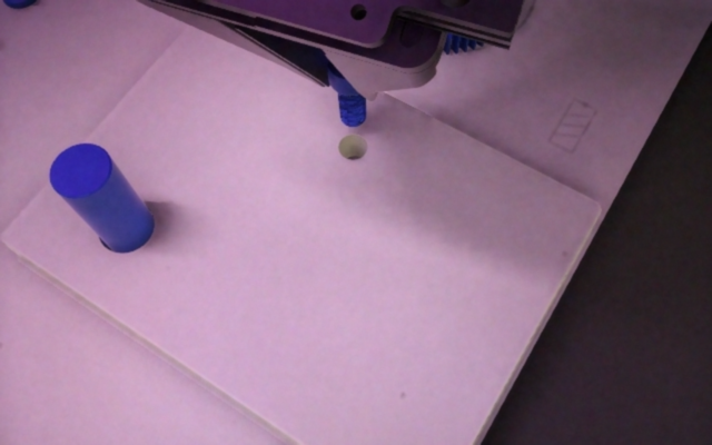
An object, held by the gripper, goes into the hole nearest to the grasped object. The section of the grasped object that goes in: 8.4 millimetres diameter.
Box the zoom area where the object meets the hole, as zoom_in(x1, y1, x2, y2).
zoom_in(290, 50, 420, 180)
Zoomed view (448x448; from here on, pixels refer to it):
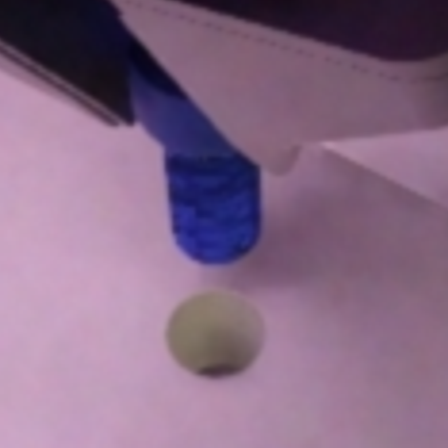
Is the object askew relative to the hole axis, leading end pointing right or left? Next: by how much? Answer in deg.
0°
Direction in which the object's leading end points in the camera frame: [0.03, 0.40, 0.91]
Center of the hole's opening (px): [216, 332]
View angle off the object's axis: 33°
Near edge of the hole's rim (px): [219, 376]
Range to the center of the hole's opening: 22.2 cm
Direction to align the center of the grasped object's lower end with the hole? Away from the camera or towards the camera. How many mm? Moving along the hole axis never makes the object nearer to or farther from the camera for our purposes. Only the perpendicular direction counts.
Towards, 9 mm
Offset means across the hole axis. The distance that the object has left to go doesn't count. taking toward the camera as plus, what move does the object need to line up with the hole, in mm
+9 mm
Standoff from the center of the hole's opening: 4 mm
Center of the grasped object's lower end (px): [216, 226]
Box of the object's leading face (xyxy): [171, 187, 262, 265]
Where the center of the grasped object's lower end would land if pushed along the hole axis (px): [218, 247]
